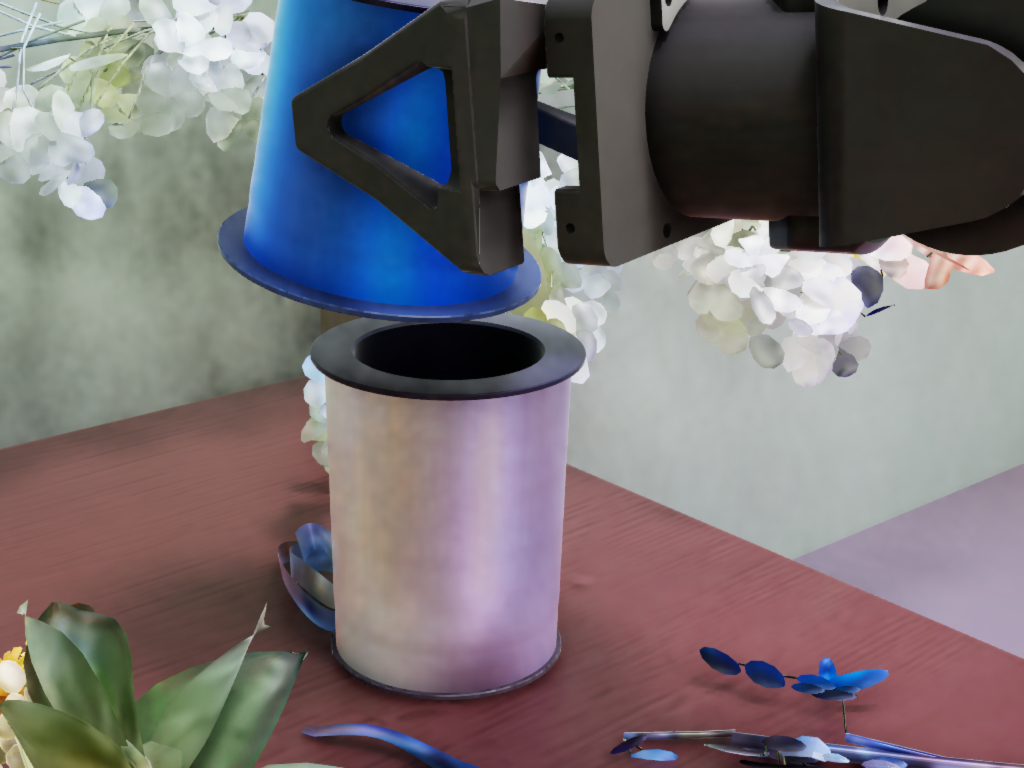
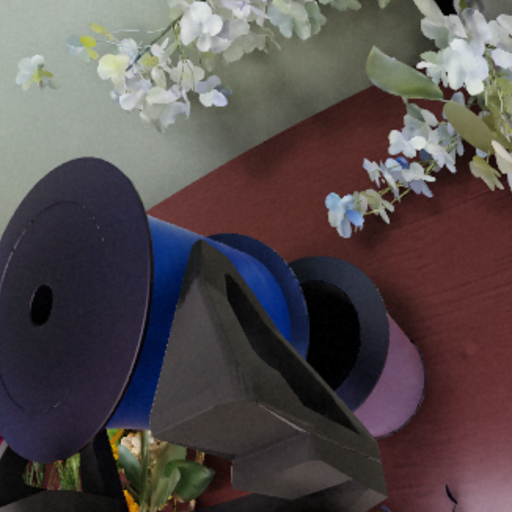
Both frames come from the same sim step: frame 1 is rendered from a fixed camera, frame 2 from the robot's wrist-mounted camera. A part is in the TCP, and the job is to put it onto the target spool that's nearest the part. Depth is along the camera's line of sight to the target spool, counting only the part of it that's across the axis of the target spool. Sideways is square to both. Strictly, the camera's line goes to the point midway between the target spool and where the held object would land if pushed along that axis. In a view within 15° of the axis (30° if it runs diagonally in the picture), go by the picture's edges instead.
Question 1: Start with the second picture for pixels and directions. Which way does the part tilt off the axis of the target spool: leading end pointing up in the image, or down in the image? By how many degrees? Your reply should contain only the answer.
up, 6°
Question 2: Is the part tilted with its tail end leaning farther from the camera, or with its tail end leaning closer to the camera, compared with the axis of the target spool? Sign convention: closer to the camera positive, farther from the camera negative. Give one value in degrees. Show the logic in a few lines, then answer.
If it were straight, the part would be seen about 44° from end-on
It's seen about 38° from end-on
Its tail end leans 44 - 38 = 6° closer to the camera, so its leading end points farther from the camera
Final answer: 6
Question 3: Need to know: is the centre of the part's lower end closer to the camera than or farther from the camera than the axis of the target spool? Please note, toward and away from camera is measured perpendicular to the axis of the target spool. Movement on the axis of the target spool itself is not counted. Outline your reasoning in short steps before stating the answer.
The second picture: leading end at (209, 338), target spool at (301, 340)
The first picture: leading end at (380, 257), target spool at (448, 348)
Let g be the gap along the axis, d the offset away from the second picture's camera, and s the offset downward in the second picture
s ≈ 16.8 mm
In the second picture it looks 36.3 mm out along the axis: 0.54 g + 0.84 d - 0.06 s = 36.3
In the first picture it looks 27.0 mm out along the axis: 0.95 g - 0.03 d - 0.31 s = 27.0
Solving: g = 34.6 mm, d = 22.2 mm
Final answer: farther
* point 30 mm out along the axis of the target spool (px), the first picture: (449, 256)
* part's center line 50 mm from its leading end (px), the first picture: (402, 94)
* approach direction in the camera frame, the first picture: [-0.02, 0.94, 0.33]
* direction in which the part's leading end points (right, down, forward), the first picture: [-0.15, 0.90, 0.41]
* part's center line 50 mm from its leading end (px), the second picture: (126, 321)
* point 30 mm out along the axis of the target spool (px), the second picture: (267, 322)
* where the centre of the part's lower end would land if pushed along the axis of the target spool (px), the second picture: (253, 356)
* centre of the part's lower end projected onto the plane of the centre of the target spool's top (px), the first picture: (381, 367)
